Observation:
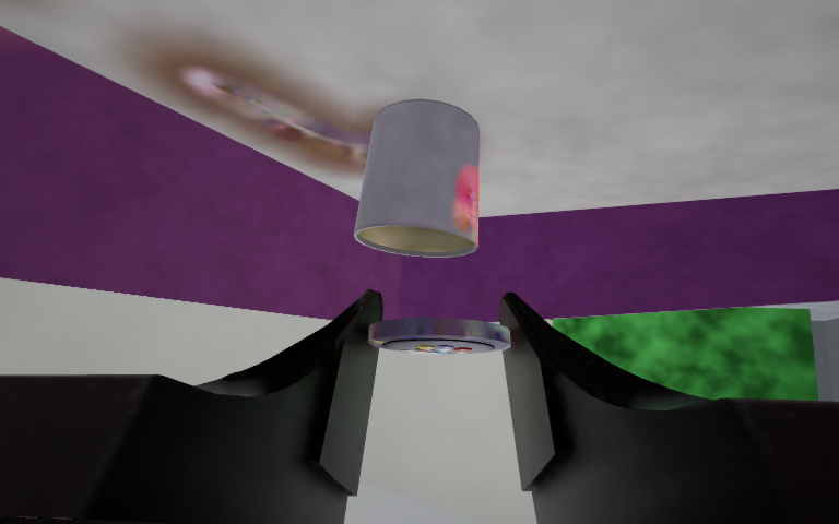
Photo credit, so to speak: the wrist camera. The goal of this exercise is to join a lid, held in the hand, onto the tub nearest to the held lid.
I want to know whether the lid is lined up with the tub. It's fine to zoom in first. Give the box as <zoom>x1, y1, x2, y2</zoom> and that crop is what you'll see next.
<zoom>320, 140, 570, 390</zoom>
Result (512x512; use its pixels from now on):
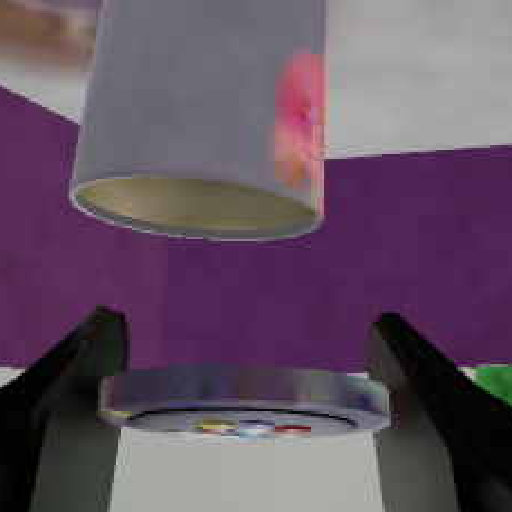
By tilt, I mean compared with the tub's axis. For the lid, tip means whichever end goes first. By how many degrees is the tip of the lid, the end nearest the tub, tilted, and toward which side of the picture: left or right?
4° to the left
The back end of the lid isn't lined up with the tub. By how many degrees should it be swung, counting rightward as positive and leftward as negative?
-4°
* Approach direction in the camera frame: [0.09, -0.98, 0.19]
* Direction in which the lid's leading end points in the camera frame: [0.03, -0.94, 0.33]
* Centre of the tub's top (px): (195, 213)
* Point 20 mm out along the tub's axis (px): (184, 327)
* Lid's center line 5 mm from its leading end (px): (241, 423)
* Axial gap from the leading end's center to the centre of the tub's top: 29.9 mm
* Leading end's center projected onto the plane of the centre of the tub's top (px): (256, 218)
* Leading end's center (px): (242, 392)
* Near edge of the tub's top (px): (194, 191)
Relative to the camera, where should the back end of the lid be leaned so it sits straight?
Away from the camera
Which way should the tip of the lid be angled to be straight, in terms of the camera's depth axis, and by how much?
Toward the camera, 8°
